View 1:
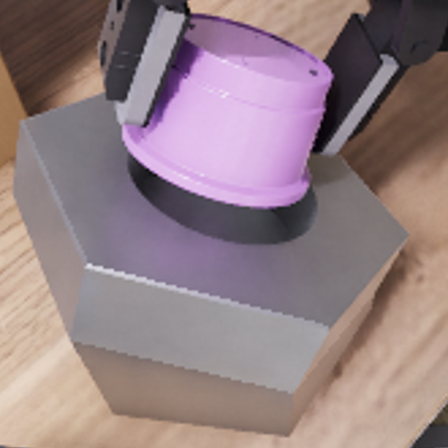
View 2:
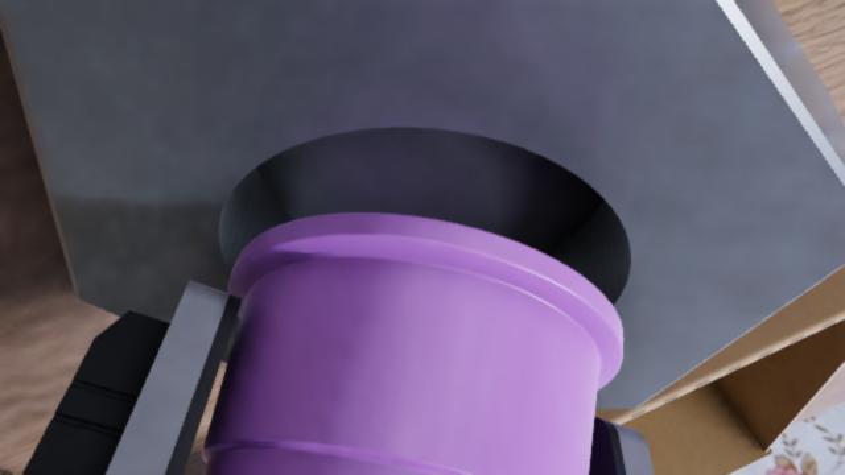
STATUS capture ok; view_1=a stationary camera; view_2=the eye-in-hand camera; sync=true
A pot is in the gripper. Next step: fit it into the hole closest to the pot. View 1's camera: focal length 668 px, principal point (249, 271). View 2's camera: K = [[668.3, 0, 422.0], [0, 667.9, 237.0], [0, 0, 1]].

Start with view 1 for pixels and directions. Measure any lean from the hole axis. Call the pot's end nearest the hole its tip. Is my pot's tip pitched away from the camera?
No.

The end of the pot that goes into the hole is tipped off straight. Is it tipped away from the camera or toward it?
toward

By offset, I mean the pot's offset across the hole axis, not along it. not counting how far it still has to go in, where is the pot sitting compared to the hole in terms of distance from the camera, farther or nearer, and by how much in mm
farther, 3 mm

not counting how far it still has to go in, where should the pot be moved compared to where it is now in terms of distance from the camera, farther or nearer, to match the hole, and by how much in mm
nearer, 3 mm

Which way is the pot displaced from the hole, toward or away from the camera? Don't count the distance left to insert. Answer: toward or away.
away

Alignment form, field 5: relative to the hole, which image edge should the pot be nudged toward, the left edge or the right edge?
Right edge

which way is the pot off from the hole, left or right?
left
